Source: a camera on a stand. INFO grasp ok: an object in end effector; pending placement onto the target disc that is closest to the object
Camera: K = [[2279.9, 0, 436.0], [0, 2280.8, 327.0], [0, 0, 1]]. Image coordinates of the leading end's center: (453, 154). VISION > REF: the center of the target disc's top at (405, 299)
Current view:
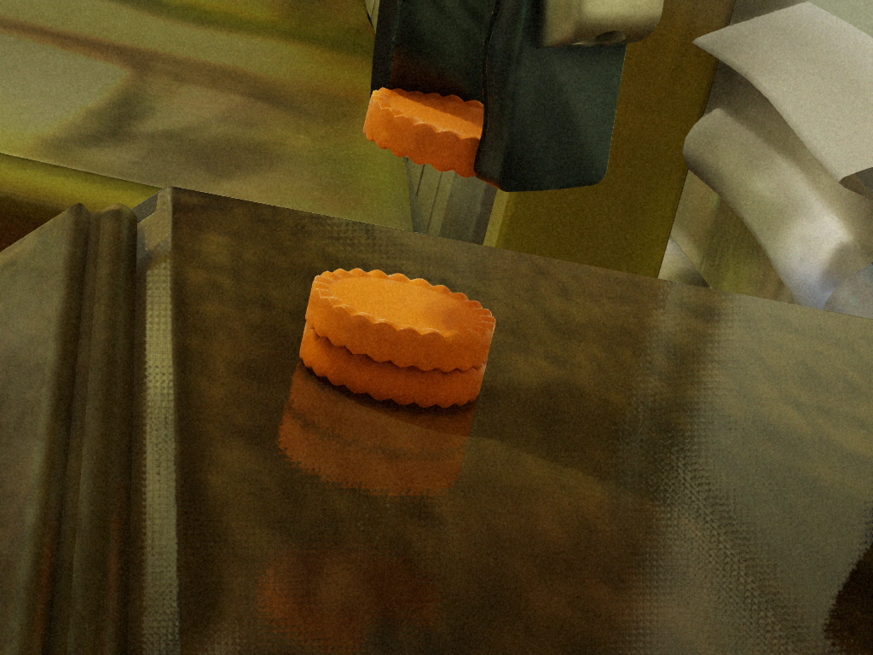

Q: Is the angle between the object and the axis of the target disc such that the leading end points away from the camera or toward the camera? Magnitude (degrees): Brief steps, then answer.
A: If it were straight, the object would be seen about 78° from end-on
It's seen about 78° from end-on
Its top leans 78 - 78 = 0°
Final answer: 0°
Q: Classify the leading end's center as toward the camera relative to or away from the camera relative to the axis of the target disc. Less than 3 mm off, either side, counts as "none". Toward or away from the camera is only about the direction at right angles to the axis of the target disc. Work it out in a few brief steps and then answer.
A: Leading end at (453, 154), target disc at (405, 299)
Gap along the axis ≈ 25.1 mm
Pushed straight on, it lands at (420, 293)
Its miss has a component of 9.3 px away from the camera
Scale that way ≈ 1.6 px/mm
Offset = 9.3 / 1.6 = 5.8 mm
Final answer: away
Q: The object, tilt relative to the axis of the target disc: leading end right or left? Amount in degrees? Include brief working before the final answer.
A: Leading end at (453, 154)
10 mm back along its center line: (468, 97)
If it were straight, that would be at (467, 97)
The difference has a component of 1.2 px right
At about 5.96 px/mm, that's 1.2 / 5.96 = 0.2 mm
Its top leans asin(0.2 / 10) = 1° that way, so its leading end points left
Final answer: left, 1°
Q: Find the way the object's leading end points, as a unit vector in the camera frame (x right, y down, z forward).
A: [-0.24, 0.93, 0.28]
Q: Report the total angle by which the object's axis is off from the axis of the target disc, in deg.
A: 1°
